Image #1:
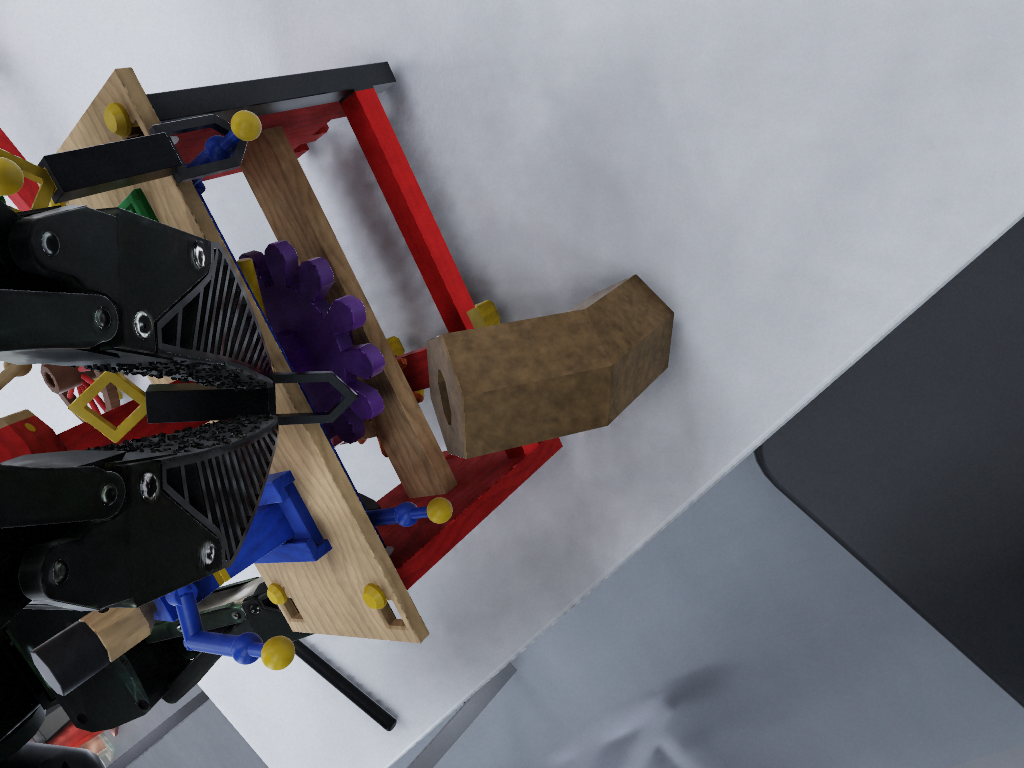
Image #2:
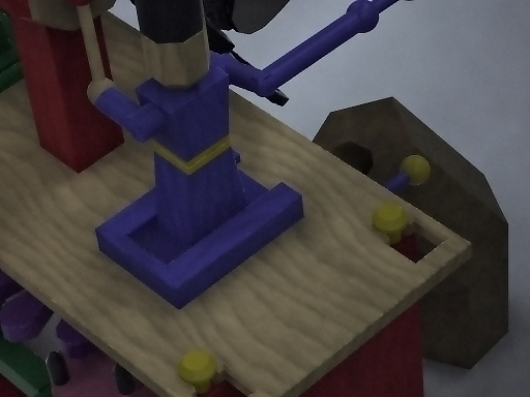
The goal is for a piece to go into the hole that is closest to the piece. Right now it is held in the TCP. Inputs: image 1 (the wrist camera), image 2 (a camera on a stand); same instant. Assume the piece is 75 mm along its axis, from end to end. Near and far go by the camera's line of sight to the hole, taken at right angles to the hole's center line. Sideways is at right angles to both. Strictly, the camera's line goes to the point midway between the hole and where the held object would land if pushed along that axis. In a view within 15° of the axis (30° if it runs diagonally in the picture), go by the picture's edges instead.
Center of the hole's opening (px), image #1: (444, 397)
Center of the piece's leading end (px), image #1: (357, 395)
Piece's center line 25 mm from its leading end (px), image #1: (269, 399)
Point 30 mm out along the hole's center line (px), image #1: (348, 417)
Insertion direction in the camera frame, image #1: [0.93, -0.19, 0.31]
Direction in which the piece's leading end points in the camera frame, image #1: [0.94, -0.03, 0.33]
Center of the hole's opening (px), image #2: (350, 161)
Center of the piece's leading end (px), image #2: (285, 102)
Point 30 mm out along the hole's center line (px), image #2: (285, 109)
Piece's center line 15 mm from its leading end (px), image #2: (247, 72)
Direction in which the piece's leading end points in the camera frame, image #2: [0.69, 0.51, 0.51]
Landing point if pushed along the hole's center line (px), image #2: (342, 148)
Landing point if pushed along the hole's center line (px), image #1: (442, 379)

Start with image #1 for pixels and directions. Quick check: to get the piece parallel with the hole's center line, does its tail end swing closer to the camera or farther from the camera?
Farther

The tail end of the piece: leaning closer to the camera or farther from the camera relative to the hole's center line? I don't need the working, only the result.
Closer

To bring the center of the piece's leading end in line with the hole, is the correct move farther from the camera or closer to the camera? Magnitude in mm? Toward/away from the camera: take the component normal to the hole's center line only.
2.7 mm farther

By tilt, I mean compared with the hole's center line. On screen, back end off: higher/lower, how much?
Higher, 9°

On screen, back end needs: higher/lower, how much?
Lower, 9°

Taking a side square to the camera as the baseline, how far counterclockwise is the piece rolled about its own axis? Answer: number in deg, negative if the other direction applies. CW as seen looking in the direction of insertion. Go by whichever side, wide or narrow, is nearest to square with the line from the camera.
-16

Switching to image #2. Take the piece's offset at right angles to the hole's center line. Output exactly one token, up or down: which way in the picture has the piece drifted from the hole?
up

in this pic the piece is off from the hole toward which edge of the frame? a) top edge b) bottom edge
a
